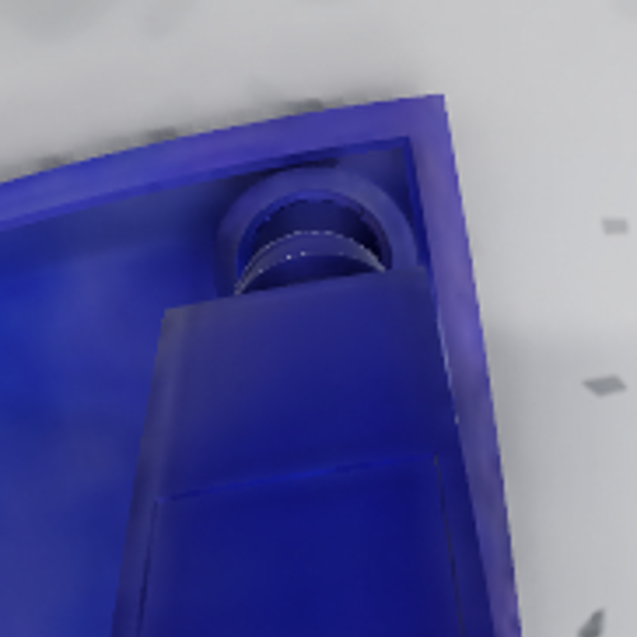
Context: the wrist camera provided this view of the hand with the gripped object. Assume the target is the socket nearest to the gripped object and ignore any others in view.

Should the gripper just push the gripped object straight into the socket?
No. Swing the gripped object's rear end 25 degrees toward the top of the picture, pivoting on its leading end. Shift the gripped object 4 mm toward the top of the picture. Then push it straight in.
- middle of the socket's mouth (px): [314, 264]
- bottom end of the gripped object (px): [313, 294]
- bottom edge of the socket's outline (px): [314, 339]
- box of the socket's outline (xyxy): [235, 189, 393, 339]
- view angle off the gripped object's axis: 28 degrees
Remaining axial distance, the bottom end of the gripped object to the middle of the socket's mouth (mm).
Can't tell exactly when looking along the axis: about 23 to 43 mm. A look from the side would settle it.
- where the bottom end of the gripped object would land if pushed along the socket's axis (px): [317, 285]
